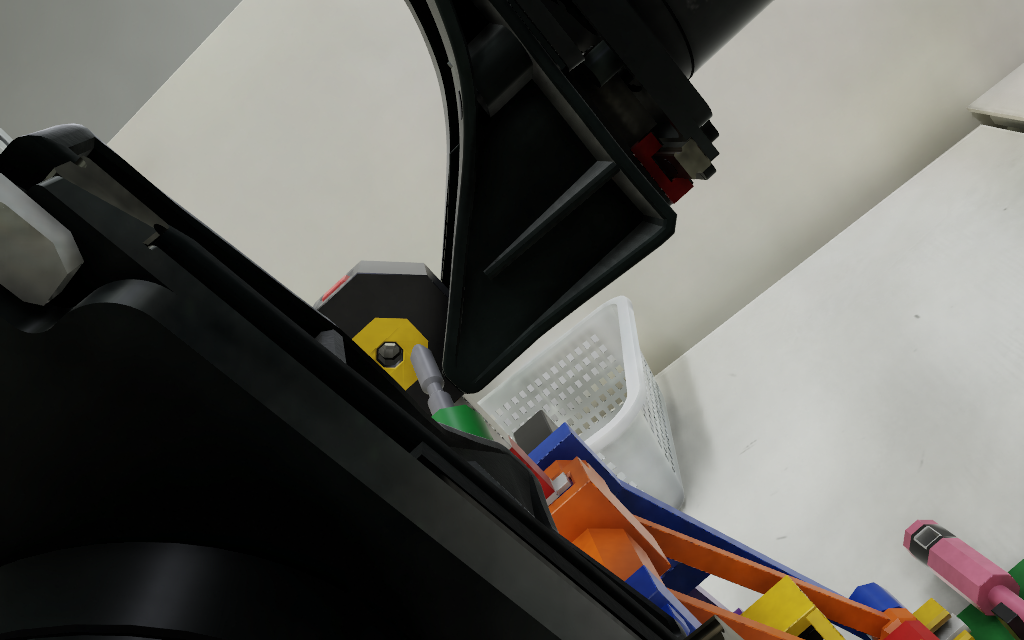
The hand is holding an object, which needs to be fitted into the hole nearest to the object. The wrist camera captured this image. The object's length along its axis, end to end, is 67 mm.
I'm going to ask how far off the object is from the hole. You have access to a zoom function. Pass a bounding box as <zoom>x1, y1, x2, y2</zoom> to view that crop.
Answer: <zoom>310, 260, 470, 420</zoom>
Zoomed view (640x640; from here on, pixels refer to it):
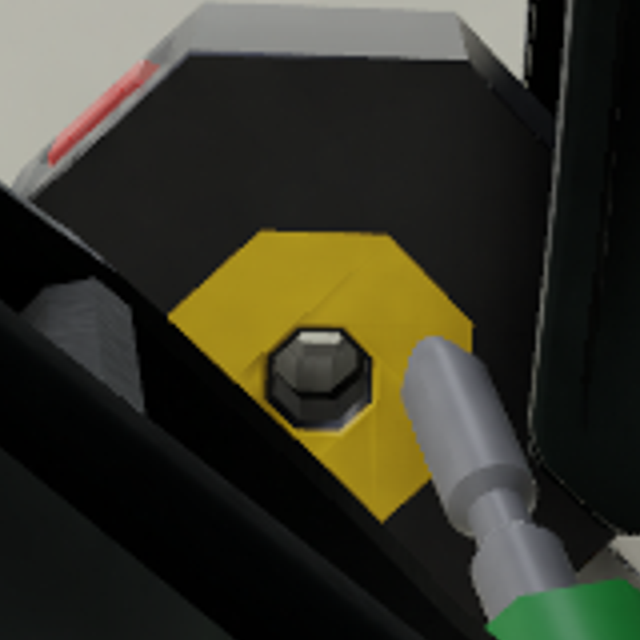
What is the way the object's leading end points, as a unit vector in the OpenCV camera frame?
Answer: [-0.33, -0.56, 0.76]
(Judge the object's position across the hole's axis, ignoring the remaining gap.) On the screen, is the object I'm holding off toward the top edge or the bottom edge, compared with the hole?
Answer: top
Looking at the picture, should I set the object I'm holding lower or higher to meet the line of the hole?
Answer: lower
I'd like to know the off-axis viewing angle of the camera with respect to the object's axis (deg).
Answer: 40
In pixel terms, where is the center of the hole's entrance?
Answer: x=319, y=379
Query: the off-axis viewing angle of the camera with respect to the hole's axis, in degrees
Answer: 13
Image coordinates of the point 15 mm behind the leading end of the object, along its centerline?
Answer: x=487, y=489
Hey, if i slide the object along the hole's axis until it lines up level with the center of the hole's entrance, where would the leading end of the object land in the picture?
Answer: x=421, y=290
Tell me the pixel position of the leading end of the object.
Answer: x=430, y=351
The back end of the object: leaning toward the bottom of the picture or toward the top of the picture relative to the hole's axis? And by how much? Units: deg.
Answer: 24° down
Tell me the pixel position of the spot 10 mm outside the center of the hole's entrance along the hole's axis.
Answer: x=319, y=412
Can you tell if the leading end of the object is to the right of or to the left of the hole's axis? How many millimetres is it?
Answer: 7.6 mm right
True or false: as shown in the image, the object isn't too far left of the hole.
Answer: True
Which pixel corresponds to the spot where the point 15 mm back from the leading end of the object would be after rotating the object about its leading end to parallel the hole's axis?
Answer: x=438, y=404
